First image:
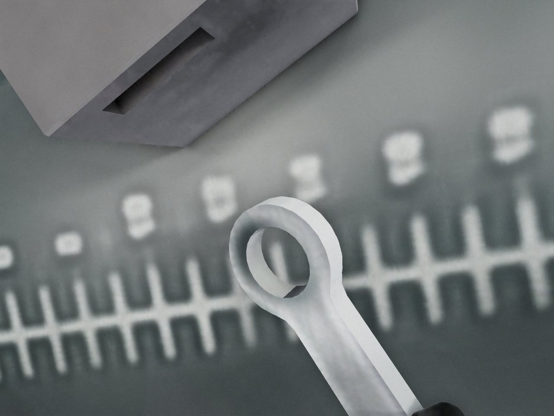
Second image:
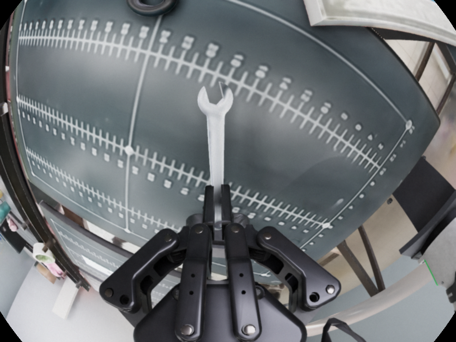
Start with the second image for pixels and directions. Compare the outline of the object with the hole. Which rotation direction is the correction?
Clockwise
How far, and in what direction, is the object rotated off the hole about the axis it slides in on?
21 degrees counterclockwise
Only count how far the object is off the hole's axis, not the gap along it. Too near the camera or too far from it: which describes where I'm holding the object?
Too far from it.
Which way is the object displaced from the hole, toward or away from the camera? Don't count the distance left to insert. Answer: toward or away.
away
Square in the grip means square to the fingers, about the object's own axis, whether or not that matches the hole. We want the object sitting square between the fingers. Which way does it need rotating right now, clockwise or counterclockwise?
It needs rotating clockwise, by 14°.
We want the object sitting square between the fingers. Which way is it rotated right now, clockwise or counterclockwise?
Right now it's rotated counterclockwise, by 14°.
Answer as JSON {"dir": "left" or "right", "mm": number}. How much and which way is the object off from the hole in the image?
{"dir": "right", "mm": 1.0}
